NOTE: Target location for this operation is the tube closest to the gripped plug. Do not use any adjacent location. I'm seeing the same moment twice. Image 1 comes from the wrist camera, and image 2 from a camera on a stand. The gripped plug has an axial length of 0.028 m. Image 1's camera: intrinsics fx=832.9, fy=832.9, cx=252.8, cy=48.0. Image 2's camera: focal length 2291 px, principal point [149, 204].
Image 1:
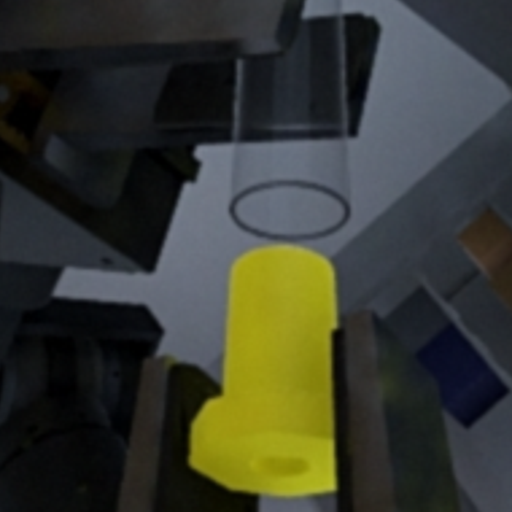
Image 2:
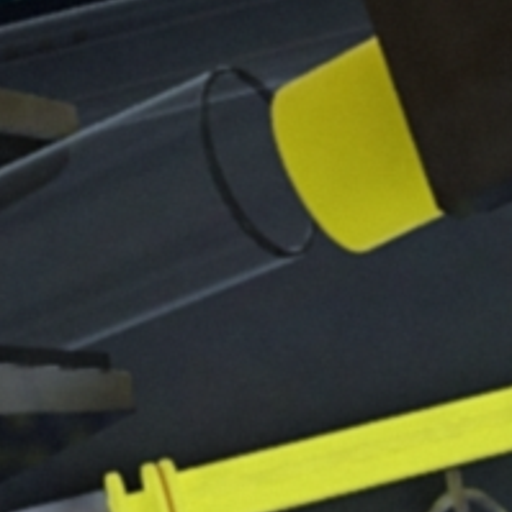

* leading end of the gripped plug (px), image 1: [282, 272]
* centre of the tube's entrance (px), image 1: [289, 214]
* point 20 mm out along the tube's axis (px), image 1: [288, 343]
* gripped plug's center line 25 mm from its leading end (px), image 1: [280, 439]
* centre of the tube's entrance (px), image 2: [264, 160]
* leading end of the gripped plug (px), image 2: [320, 170]
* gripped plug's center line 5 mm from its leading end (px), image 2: [369, 145]
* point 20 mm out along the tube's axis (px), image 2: [455, 77]
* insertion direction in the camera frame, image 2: [-0.80, 0.35, 0.48]
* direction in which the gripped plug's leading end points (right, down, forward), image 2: [-0.81, 0.42, 0.41]
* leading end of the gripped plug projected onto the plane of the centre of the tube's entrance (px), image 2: [254, 198]
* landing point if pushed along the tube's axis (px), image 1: [283, 230]

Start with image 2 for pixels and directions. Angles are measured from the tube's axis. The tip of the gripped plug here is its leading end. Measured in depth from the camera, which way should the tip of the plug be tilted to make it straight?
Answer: Away from the camera

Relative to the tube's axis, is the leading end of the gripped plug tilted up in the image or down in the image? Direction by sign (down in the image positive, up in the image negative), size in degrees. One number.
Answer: 3

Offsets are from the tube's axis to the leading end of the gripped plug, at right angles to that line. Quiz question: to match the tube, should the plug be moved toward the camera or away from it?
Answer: Away from it

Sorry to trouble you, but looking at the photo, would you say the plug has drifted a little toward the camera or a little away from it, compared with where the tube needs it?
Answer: toward

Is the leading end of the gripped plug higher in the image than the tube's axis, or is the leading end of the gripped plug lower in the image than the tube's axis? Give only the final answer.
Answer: lower

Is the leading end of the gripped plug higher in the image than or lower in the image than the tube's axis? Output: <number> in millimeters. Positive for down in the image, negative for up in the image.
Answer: 2.8
